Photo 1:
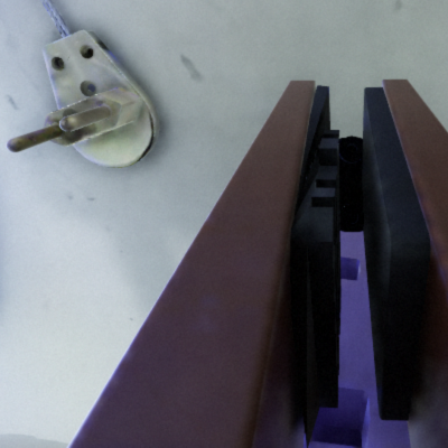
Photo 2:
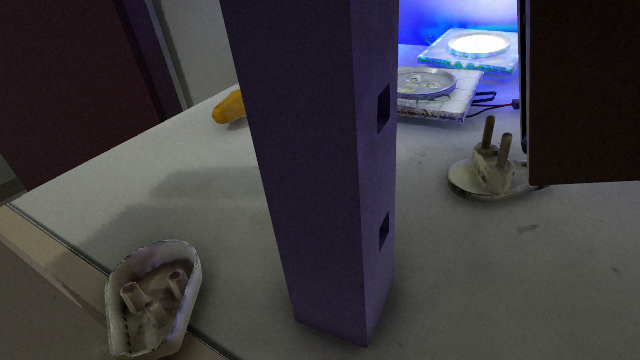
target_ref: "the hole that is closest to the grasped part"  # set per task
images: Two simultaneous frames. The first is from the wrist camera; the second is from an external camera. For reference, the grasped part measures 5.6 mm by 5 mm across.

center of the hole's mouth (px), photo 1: (340, 413)
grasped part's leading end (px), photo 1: (352, 232)
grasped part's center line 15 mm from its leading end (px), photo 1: (351, 148)
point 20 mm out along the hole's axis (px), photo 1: (354, 325)
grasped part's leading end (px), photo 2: (527, 139)
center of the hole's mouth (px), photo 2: (383, 108)
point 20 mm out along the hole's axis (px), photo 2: (463, 116)
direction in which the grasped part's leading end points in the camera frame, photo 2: [-0.90, -0.45, 0.03]
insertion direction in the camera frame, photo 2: [-0.89, -0.18, 0.41]
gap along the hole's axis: 35 mm
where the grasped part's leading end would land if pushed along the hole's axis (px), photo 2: (386, 123)
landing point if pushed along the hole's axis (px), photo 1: (329, 385)

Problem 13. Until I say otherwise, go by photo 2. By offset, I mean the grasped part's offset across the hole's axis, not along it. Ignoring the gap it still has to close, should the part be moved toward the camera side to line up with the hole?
Yes

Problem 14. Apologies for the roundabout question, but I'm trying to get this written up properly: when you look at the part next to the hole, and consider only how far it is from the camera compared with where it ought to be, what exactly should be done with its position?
Move it closer to the camera

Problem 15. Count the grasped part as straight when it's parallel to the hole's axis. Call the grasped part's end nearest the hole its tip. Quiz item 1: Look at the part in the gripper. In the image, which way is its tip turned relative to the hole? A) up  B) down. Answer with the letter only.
A

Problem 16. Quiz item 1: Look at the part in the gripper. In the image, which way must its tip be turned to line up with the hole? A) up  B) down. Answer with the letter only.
B

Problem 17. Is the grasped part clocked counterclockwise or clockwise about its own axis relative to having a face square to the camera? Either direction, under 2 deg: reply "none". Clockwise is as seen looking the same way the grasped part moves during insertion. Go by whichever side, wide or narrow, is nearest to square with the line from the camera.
counterclockwise

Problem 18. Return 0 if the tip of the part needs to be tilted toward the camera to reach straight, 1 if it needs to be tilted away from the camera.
1

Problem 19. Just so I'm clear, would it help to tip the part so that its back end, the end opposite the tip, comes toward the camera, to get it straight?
Yes
